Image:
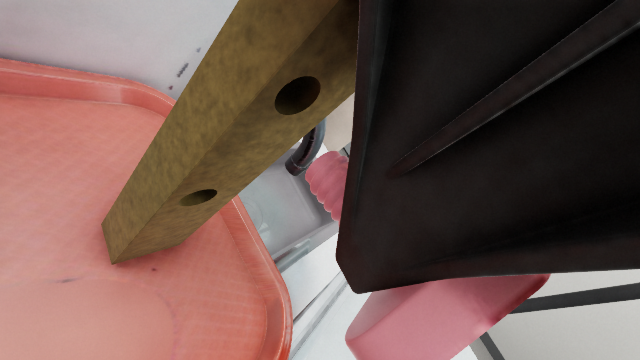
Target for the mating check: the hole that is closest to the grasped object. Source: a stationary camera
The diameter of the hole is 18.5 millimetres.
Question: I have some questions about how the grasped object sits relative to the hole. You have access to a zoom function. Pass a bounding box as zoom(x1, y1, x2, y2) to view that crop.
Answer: zoom(210, 30, 540, 360)
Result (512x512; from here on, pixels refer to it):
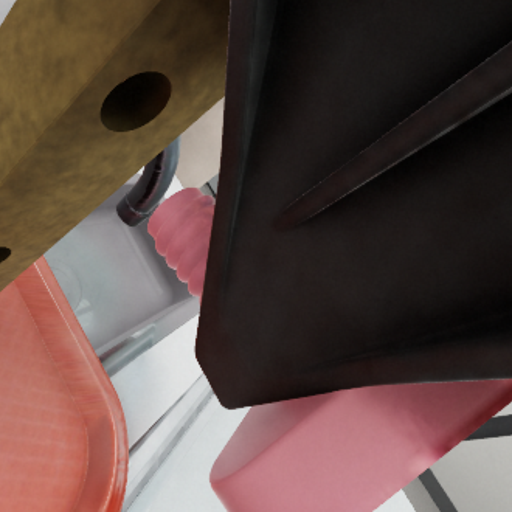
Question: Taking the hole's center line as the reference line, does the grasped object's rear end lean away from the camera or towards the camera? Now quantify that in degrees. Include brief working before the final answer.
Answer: If it were straight, the grasped object would be seen about 74° from end-on
It's seen about 68° from end-on
Its rear end leans 74 - 68 = 6° towards the camera, so its leading end points away from the camera
Answer: Towards, 6 degrees
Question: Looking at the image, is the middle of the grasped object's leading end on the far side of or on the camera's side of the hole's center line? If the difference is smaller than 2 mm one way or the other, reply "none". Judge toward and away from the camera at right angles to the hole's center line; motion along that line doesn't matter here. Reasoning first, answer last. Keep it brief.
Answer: Leading end at [171, 208], hole at [136, 104]
Gap along the axis ≈ 24.7 mm
Pushed straight in, it lands at [125, 125]
Its miss has a component of 12.3 px away from the camera
Scale that way ≈ 2.45 px/mm
Offset = 12.3 / 2.45 = 5.0 mm
Answer: Far side
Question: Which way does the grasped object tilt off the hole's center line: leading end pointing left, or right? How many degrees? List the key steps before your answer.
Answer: Leading end at [171, 208]
50 mm back along its center line: [337, 401]
If it were straight, that would be at [289, 419]
The difference has a component of 49.4 px right
At about 5.28 px/mm, that's 49.4 / 5.28 = 9.4 mm
Its rear end leans asin(9.4 / 50) = 11° that way, so its leading end points left
Answer: Left, 11 degrees
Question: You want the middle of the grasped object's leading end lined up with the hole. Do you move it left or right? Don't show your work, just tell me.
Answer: Right
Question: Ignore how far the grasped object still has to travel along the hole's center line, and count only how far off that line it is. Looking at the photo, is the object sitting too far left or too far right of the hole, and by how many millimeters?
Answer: Too far left, 4.9 mm
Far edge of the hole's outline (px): [146, 123]
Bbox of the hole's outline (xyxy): [100, 71, 171, 132]
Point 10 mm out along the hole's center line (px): [156, 138]
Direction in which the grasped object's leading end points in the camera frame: [-0.60, -0.73, 0.33]
